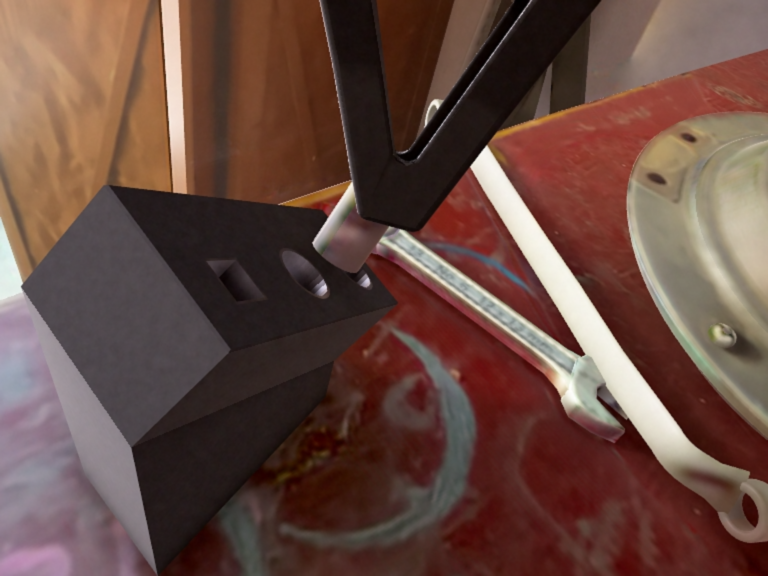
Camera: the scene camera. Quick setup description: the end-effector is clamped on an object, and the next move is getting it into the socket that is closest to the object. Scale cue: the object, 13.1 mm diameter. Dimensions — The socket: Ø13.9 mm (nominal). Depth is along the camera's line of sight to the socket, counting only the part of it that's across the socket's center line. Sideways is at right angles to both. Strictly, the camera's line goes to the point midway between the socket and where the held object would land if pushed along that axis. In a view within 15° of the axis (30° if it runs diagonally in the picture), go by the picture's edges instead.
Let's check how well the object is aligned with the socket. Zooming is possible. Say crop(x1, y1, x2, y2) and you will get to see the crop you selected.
crop(250, 180, 400, 330)
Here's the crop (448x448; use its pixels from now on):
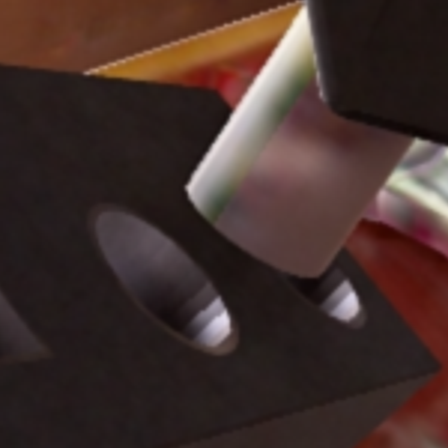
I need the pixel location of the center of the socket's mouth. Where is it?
[164, 277]
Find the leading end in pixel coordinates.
[255, 228]
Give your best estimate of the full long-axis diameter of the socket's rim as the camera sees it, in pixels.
178
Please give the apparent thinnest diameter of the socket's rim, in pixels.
66
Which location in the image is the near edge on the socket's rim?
[139, 301]
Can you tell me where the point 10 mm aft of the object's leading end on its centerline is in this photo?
[322, 130]
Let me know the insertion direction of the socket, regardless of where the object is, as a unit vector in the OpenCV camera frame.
[-0.70, 0.64, 0.30]
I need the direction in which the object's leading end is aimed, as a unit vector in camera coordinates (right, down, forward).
[-0.56, 0.77, 0.30]
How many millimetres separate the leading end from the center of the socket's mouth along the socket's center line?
6 mm
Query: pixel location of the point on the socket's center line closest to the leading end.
[213, 229]
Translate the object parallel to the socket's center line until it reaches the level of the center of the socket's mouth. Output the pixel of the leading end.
[207, 274]
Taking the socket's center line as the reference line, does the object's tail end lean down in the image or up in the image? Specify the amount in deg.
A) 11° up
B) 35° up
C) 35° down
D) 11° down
A
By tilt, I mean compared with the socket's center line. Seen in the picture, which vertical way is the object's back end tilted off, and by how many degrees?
Up, 11°
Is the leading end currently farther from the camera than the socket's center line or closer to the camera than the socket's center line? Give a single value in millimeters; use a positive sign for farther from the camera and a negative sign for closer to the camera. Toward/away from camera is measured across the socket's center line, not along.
7
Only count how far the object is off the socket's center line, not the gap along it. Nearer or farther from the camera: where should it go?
nearer
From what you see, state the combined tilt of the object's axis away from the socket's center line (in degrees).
11
